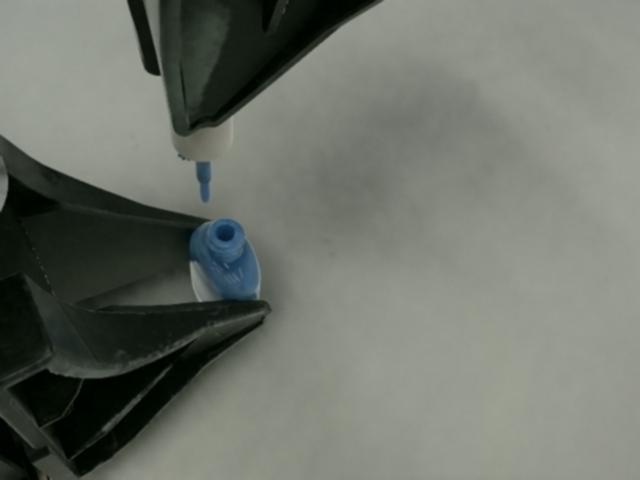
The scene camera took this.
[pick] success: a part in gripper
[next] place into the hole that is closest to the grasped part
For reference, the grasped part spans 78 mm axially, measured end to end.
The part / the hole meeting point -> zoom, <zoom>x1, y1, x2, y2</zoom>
<zoom>140, 150, 270, 280</zoom>
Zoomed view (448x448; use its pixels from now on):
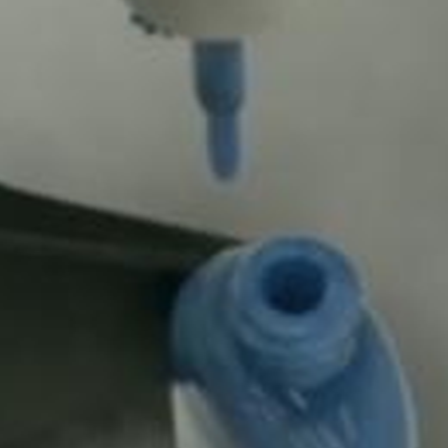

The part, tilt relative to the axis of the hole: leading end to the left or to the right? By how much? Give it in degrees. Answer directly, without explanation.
0°

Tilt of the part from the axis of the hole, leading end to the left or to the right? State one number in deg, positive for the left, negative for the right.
0

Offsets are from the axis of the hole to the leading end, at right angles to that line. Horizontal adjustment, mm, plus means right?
6.2 mm

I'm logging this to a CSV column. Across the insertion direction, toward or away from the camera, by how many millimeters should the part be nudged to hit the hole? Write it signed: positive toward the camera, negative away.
7.7

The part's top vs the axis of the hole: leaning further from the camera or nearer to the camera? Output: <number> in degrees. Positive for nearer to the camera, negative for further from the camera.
1

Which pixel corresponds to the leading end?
(225, 177)

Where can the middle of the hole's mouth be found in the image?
(294, 284)

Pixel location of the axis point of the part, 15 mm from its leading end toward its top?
(220, 88)

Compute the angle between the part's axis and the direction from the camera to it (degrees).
31

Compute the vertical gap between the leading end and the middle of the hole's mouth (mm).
6.9

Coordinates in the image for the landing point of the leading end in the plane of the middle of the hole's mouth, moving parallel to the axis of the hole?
(227, 214)

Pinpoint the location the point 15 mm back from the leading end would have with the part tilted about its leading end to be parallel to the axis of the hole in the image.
(222, 87)
